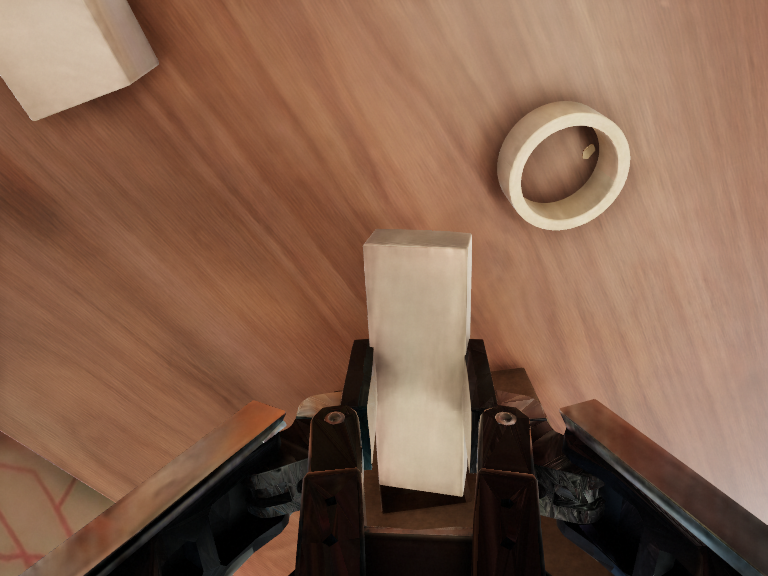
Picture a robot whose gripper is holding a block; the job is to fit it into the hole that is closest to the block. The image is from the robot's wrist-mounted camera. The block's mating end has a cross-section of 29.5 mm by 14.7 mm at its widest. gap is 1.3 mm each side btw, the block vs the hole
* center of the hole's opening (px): [423, 486]
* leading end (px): [423, 476]
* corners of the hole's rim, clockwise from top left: [377, 472], [461, 461], [472, 501], [381, 513]
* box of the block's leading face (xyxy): [379, 458, 467, 497]
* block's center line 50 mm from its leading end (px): [419, 356]
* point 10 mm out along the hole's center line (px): [422, 468]
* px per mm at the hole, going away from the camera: 2.4
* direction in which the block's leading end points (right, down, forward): [0.06, 0.91, 0.42]
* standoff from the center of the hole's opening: 6 mm
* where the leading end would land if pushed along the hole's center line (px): [424, 487]

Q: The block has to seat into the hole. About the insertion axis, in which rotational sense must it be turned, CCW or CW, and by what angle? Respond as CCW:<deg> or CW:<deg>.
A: CCW:18

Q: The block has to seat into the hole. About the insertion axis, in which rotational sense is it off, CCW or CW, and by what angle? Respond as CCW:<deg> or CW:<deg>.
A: CW:18

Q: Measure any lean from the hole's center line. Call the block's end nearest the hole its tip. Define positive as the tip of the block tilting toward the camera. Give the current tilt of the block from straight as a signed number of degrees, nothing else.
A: 9

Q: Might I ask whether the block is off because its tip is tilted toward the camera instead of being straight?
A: Yes

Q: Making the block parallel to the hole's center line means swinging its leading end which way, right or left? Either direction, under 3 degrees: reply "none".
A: none

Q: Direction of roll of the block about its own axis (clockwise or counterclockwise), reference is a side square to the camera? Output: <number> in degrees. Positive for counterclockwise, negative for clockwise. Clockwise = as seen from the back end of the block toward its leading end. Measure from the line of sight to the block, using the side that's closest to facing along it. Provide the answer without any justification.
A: -11

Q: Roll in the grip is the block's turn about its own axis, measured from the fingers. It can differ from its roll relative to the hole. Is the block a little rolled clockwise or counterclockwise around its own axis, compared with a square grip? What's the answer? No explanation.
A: clockwise
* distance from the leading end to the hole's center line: 0 mm
